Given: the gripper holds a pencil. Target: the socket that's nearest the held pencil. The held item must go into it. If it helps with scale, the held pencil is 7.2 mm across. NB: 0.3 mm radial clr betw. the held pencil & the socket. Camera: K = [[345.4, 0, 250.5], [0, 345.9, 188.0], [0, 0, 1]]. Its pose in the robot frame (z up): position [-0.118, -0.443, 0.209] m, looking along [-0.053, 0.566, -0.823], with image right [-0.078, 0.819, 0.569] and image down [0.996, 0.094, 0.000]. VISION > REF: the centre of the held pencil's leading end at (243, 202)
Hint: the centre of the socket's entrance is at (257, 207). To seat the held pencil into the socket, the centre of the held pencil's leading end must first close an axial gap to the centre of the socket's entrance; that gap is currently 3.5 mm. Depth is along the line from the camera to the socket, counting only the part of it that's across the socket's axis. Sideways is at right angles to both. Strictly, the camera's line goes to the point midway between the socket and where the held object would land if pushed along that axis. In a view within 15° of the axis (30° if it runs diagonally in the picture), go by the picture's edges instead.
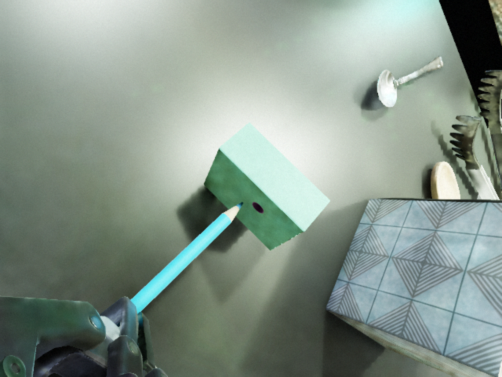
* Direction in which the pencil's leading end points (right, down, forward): [0.63, -0.60, 0.49]
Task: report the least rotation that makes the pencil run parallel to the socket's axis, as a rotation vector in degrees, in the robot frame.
[2, 2, 2]
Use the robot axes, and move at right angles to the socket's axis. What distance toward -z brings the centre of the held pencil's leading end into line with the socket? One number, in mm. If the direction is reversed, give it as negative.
-5.2
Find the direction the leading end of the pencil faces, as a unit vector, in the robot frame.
[-0.67, 0.74, -0.04]
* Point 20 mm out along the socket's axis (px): (234, 231)
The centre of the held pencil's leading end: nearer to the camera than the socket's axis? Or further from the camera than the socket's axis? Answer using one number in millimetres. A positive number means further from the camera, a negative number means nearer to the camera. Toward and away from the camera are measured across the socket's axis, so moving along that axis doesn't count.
1.8
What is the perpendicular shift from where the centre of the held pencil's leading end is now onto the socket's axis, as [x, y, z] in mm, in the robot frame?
[4.8, 4.6, 5.2]
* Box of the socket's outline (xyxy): [252, 202, 263, 212]
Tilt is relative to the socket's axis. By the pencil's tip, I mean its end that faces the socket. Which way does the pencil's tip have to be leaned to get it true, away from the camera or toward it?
Toward
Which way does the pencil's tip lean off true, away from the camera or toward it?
Away
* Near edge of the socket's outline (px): (260, 205)
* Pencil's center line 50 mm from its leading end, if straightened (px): (179, 264)
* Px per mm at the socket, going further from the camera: 0.7
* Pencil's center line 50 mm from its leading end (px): (179, 263)
